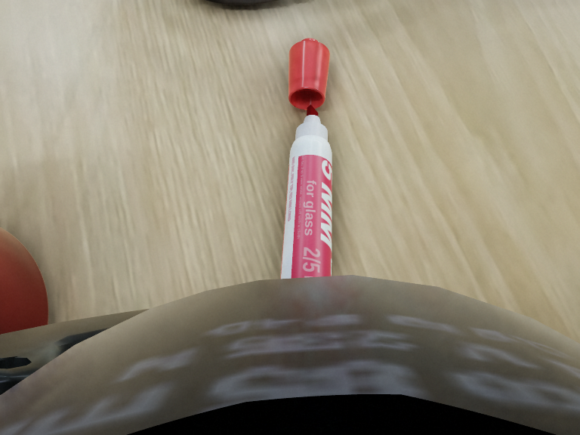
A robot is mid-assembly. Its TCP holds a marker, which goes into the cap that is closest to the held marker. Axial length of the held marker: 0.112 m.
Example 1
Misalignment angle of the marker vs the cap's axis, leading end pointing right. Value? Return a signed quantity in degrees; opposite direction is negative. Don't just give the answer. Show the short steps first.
Leading end at (311, 107)
50 mm back along its center line: (306, 209)
If it were straight, that would be at (304, 216)
The difference has a component of 1.6 px right
At about 2.7 px/mm, that's 1.6 / 2.7 = 0.6 mm
Its back end leans asin(0.6 / 50) = 1° that way, so its leading end points left
So: -1
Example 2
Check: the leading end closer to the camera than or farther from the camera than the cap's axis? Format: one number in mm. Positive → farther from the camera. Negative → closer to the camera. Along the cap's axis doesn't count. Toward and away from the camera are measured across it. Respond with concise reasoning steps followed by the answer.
Leading end at (311, 107), cap at (306, 99)
Gap along the axis ≈ 1.8 mm
Pushed straight in, it lands at (311, 103)
Its miss has a component of 4.2 px farther from the camera
Scale that way ≈ 1.5 px/mm
Offset = 4.2 / 1.5 = 2.8 mm
So: 2.8
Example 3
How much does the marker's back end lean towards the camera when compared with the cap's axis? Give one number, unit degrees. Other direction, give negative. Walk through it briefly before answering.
If it were straight, the marker would be seen about 53° from end-on
It's seen about 47° from end-on
Its back end leans 53 - 47 = 6° closer to the camera, so its leading end points farther from the camera
So: 6
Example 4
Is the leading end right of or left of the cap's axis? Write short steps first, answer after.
Leading end at (311, 107), cap at (306, 99)
Gap along the axis ≈ 1.8 mm
Pushed straight in, it lands at (311, 103)
Its miss has a component of 5.2 px right
Scale that way ≈ 2.42 px/mm
Offset = 5.2 / 2.42 = 2.1 mm
So: right
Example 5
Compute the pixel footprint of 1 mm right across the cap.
2.4
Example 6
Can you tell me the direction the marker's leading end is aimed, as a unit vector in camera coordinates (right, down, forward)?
[0.05, -0.86, 0.51]
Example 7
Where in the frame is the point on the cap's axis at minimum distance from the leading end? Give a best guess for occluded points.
(306, 102)
